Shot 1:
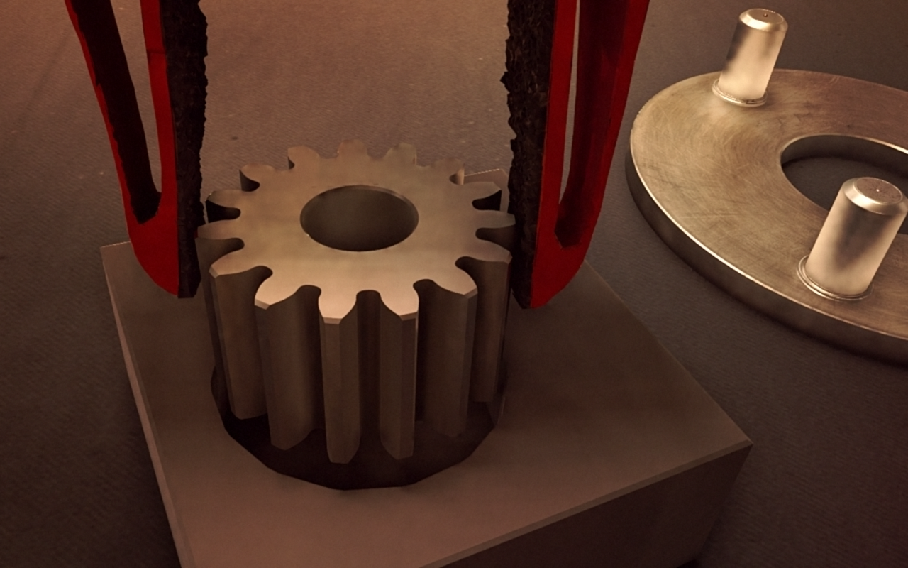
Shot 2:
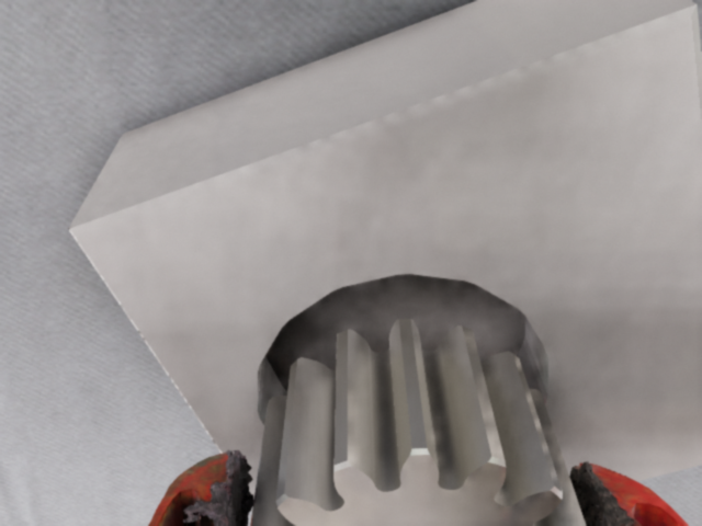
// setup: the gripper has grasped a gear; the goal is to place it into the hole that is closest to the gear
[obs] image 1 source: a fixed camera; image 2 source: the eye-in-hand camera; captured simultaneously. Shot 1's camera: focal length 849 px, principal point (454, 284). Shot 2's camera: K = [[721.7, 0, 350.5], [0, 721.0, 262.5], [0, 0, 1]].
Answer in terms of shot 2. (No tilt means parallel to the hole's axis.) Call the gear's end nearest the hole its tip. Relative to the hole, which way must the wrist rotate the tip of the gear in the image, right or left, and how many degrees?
Left, 2 degrees
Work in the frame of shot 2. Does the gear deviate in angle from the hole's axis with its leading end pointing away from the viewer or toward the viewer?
Away
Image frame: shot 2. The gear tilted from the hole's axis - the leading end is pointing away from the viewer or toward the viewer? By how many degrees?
2 degrees away
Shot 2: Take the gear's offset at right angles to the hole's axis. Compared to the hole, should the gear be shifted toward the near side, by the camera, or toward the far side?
Toward the near side, 2.2 mm.
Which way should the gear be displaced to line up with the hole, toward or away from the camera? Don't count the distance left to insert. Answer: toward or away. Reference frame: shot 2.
toward
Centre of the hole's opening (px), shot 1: (362, 368)
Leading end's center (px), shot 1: (362, 355)
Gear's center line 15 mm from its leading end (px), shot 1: (360, 277)
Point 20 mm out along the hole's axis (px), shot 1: (366, 270)
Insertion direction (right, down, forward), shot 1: [-0.09, 0.76, 0.64]
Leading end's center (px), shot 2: (404, 430)
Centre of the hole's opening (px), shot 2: (403, 395)
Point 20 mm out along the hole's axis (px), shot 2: (417, 500)
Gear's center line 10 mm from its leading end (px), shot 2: (408, 481)
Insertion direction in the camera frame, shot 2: [-0.04, -0.55, 0.84]
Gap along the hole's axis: 5.2 mm
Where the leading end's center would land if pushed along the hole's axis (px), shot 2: (401, 406)
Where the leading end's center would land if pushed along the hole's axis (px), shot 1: (361, 378)
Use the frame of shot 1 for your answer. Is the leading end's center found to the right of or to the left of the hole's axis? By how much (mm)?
0.1 mm left
